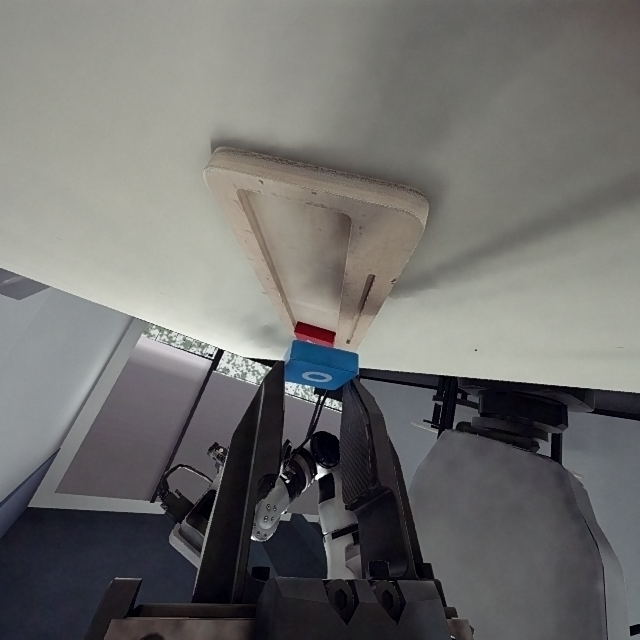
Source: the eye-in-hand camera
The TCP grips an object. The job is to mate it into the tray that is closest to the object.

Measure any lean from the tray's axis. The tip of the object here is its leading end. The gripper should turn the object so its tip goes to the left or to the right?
So the tip goes to the right.
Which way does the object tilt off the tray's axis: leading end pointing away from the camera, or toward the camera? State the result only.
away
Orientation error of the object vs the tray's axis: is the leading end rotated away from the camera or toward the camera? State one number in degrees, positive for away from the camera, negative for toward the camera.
+15
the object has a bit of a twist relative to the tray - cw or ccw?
cw
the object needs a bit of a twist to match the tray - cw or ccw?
ccw
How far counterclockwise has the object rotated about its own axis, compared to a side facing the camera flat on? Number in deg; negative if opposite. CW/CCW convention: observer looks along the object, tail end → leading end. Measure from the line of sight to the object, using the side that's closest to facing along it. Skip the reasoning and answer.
-16
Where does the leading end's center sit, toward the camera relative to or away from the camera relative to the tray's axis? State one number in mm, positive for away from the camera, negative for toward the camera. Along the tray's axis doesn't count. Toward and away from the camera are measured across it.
+3.3
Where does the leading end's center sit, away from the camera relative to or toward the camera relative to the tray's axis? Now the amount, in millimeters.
away, 3.3 mm
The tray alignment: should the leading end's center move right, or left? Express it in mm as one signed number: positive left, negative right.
+14.7
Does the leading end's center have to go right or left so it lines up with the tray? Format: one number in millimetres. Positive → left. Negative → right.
+14.7
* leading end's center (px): (317, 358)
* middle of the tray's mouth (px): (307, 298)
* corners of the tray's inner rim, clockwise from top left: (232, 186), (353, 215), (335, 338), (292, 325)
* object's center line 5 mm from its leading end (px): (316, 368)
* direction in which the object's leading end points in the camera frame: [0.09, -0.85, 0.52]
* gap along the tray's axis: 28.0 mm
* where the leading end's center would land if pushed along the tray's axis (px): (333, 309)
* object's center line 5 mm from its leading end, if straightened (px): (314, 368)
